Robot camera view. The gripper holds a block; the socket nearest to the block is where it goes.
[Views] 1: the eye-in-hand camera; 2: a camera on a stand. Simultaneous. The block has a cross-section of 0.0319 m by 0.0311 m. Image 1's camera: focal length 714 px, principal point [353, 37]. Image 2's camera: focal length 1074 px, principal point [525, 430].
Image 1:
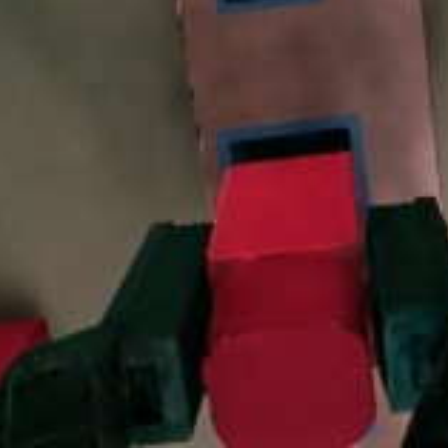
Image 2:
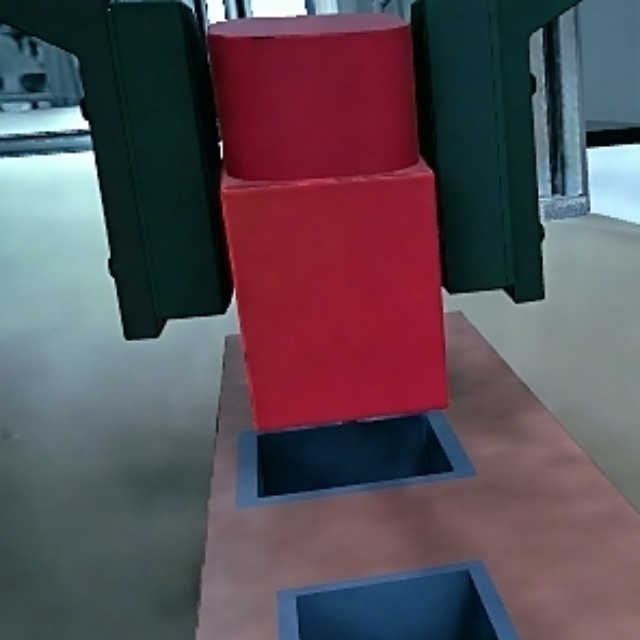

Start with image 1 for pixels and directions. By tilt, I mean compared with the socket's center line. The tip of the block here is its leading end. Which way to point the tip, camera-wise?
Away from the camera.

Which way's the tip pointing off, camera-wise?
Toward the camera.

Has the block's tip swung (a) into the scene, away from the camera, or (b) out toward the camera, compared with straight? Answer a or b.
b

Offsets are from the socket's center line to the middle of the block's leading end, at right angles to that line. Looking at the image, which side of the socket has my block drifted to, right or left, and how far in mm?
Right, 0.8 mm

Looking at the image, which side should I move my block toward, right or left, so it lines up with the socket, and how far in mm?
Left, 0.8 mm

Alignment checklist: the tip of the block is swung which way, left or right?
left

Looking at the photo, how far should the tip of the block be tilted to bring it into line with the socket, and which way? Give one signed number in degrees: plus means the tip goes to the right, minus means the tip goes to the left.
2°

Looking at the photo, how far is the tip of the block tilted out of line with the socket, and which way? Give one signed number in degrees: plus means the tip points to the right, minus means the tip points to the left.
-2°
